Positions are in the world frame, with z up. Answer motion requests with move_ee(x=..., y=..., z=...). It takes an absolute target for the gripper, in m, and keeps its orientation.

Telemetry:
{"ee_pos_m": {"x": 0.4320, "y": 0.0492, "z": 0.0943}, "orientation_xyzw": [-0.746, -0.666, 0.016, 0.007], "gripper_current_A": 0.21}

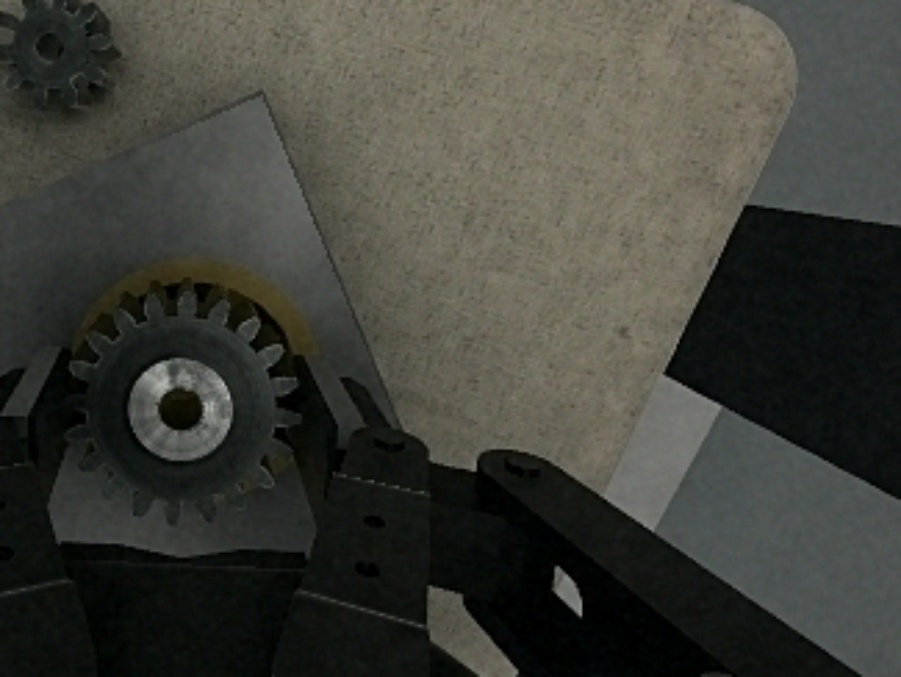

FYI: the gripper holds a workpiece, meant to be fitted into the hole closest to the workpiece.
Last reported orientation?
[-0.746, -0.666, 0.016, 0.007]

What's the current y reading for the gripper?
0.0492

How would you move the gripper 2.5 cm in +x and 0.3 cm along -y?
move_ee(x=0.4570, y=0.0462, z=0.0943)
